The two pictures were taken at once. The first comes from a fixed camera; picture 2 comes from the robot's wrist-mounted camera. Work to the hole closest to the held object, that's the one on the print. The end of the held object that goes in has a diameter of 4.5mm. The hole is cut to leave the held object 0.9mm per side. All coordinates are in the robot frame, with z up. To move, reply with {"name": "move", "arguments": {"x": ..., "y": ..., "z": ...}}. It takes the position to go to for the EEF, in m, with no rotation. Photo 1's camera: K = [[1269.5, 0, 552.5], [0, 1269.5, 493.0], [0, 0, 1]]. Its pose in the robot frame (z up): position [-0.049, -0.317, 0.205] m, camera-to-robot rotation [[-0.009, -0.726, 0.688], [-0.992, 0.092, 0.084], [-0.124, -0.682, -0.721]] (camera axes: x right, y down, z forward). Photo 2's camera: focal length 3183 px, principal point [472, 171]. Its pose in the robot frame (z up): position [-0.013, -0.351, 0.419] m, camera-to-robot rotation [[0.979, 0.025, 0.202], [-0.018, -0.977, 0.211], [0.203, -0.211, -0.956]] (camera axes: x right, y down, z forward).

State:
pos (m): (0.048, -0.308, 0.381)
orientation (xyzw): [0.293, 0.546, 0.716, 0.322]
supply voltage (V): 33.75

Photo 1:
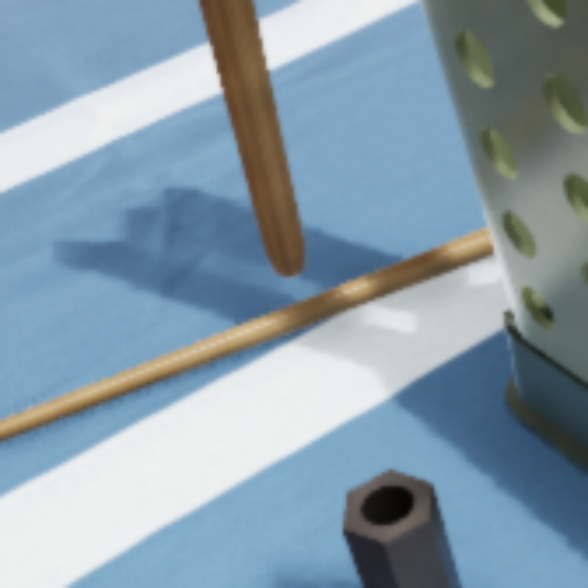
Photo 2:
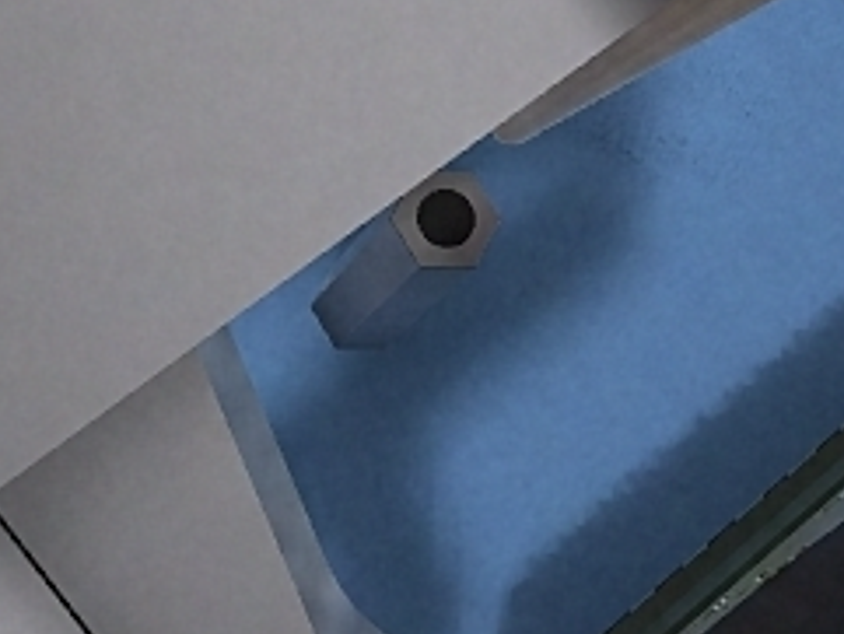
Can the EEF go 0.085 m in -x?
{"name": "move", "arguments": {"x": -0.037, "y": -0.308, "z": 0.381}}
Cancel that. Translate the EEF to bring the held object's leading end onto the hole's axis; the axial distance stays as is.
{"name": "move", "arguments": {"x": 0.049, "y": -0.310, "z": 0.381}}
